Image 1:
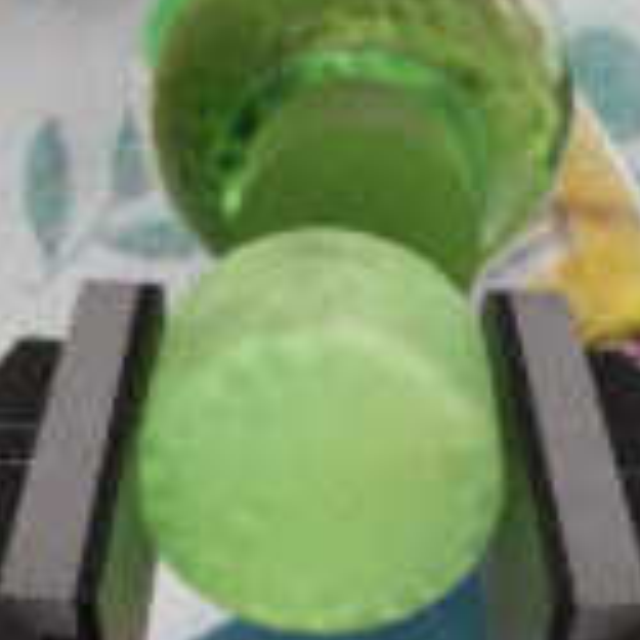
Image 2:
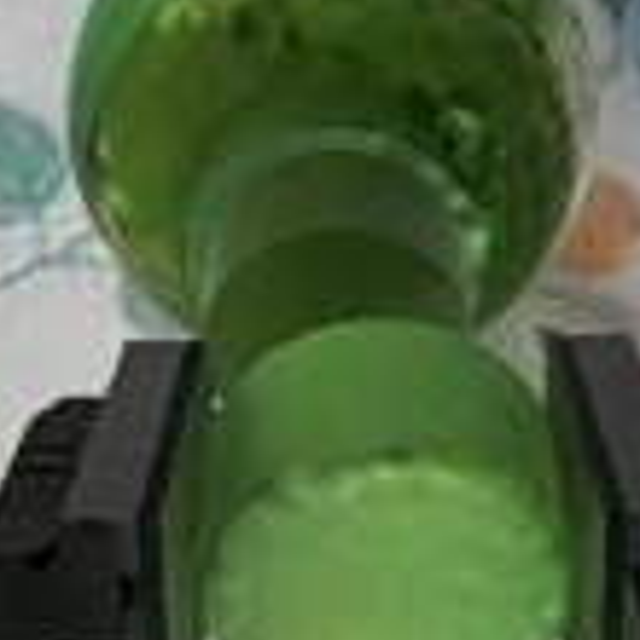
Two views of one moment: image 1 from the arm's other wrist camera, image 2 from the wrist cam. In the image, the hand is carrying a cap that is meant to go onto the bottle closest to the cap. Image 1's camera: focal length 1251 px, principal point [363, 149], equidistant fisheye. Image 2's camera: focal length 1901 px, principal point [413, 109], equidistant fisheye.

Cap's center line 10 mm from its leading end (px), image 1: [320, 442]
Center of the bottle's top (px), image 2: [338, 349]
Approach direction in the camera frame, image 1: [-0.01, -0.34, 0.94]
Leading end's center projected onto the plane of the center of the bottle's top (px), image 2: [371, 324]
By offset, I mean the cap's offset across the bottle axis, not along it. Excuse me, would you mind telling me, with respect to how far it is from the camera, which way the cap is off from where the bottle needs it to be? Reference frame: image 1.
Too far from the camera
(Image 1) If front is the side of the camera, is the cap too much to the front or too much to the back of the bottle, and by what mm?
Too much to the back, 2.7 mm.
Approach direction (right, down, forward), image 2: [-0.05, -0.41, 0.91]
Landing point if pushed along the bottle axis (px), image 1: [326, 268]
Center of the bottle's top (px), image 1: [357, 245]
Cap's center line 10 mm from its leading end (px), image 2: [383, 538]
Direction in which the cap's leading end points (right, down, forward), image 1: [0.00, -0.33, 0.95]
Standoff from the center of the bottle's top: 23.4 mm
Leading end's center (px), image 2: [378, 466]
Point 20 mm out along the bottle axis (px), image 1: [360, 336]
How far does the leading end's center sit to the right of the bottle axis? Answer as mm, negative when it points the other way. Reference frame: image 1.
-3.2
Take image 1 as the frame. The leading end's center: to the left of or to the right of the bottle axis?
Left
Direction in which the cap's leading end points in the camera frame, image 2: [-0.06, -0.42, 0.91]
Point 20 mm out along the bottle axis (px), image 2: [341, 470]
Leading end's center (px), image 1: [323, 381]
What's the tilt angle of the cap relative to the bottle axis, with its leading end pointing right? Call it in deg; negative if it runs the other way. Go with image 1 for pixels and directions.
+1
